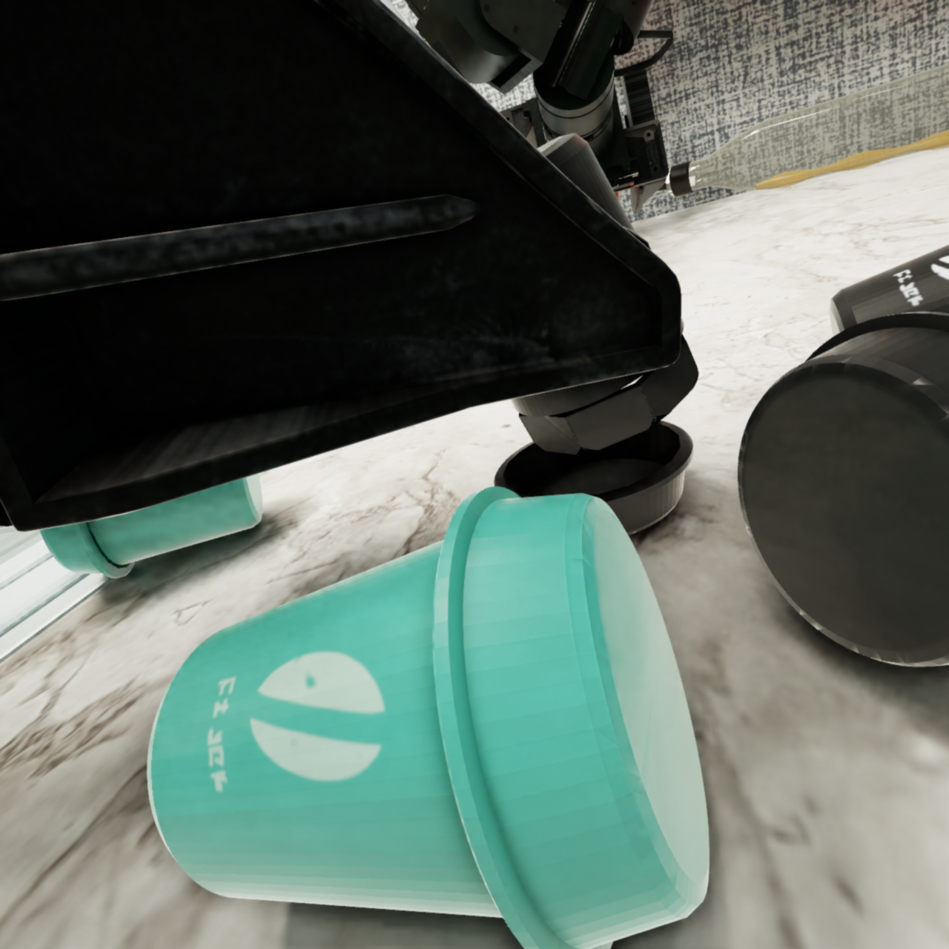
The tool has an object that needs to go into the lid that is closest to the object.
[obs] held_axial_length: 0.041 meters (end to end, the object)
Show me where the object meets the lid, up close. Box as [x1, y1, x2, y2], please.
[380, 160, 820, 600]
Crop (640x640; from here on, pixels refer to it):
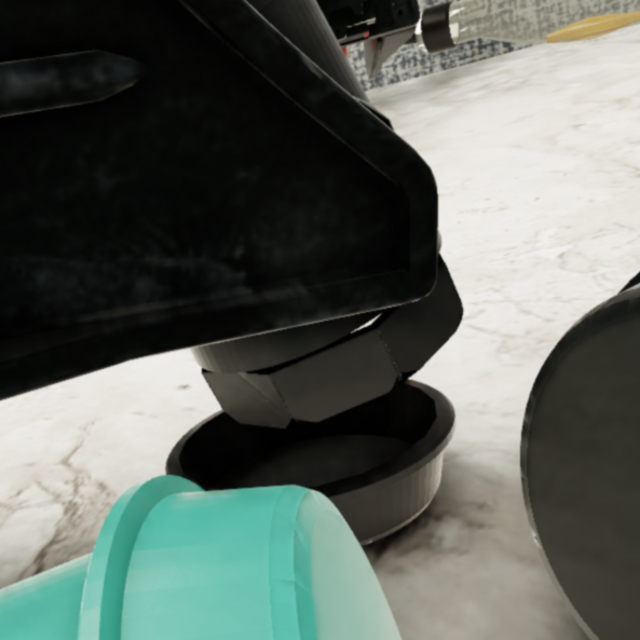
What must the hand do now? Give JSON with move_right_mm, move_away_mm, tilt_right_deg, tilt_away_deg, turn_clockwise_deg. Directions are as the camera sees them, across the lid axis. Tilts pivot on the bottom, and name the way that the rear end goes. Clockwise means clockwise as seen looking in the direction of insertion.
{"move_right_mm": -6.3, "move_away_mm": 1.2, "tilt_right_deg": 14, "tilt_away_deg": 6, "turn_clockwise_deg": 0}
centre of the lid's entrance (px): x=303, y=430
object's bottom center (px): x=339, y=350
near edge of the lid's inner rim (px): x=311, y=487
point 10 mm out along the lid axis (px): x=286, y=357
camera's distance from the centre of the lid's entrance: 11.5 cm
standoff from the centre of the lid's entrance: 10 mm
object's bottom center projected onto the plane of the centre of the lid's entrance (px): x=354, y=423
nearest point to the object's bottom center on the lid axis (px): x=287, y=359
